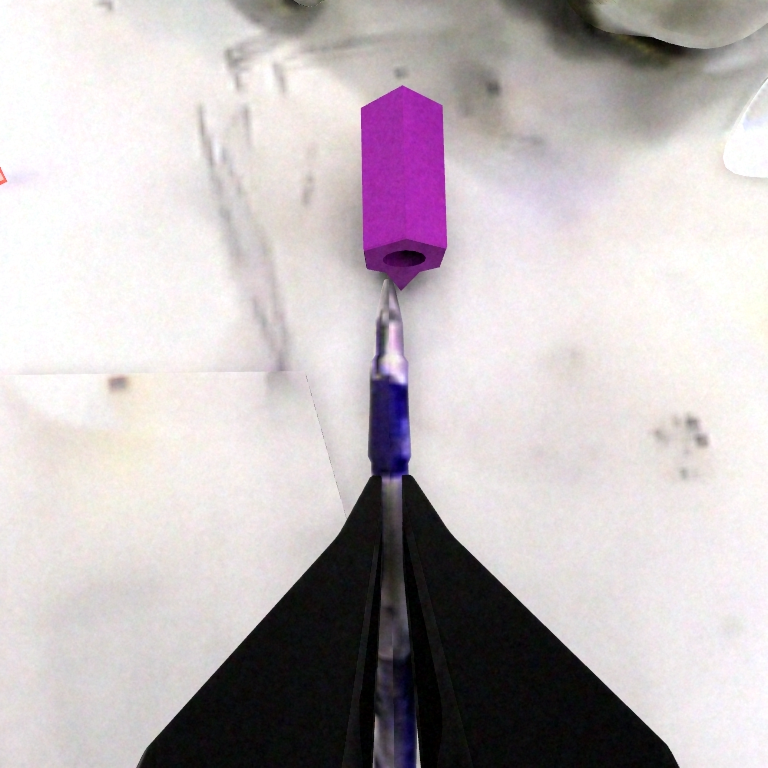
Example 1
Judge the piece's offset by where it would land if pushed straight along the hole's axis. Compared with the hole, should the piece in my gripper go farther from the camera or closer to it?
It should go closer to the camera.
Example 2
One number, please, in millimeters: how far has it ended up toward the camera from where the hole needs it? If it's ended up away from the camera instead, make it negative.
-1.7 mm
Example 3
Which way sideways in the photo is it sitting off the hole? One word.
left
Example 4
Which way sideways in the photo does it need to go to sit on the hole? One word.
right
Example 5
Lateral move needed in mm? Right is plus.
5.1 mm
